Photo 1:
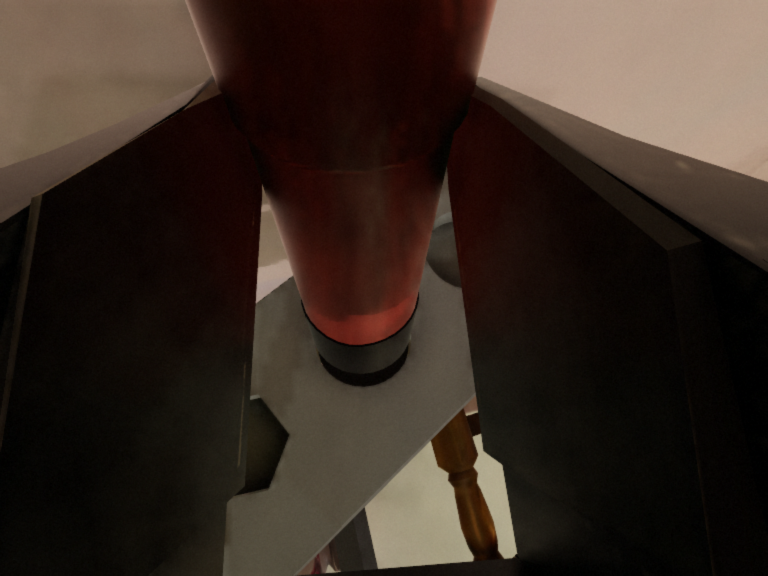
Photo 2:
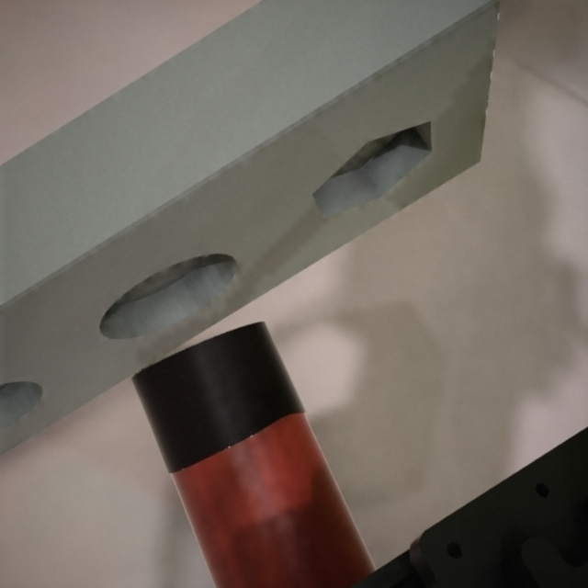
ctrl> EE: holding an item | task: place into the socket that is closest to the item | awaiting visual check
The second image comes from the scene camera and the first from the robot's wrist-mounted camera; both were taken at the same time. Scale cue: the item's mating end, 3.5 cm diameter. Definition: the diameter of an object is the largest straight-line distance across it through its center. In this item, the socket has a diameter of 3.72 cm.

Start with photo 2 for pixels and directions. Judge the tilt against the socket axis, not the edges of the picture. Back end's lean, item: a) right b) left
b

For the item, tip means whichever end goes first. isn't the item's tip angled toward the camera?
yes

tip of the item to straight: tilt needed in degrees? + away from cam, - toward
+11°

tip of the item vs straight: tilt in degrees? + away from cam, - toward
-11°
